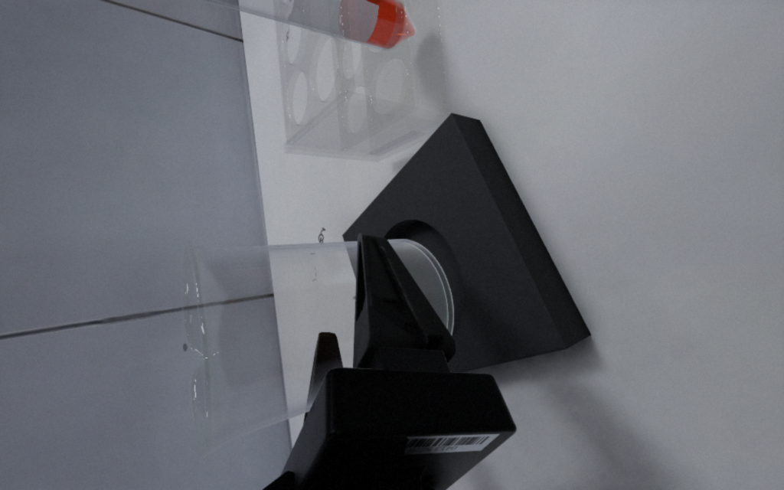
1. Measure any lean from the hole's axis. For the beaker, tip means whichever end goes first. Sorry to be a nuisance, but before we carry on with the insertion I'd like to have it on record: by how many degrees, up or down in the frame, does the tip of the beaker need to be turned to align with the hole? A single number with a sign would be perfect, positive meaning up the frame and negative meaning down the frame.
+2°
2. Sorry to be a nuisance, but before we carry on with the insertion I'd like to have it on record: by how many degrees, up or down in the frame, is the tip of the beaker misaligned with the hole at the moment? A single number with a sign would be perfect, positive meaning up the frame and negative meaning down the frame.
-2°
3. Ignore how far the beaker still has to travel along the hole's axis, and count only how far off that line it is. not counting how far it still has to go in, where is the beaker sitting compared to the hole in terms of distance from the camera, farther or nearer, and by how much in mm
nearer, 4 mm
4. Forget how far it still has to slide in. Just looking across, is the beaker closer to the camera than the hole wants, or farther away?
closer
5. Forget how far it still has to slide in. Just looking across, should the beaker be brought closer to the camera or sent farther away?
farther away
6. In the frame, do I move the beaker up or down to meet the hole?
up
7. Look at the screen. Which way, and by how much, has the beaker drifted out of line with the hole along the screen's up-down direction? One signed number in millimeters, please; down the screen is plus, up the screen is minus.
+9 mm
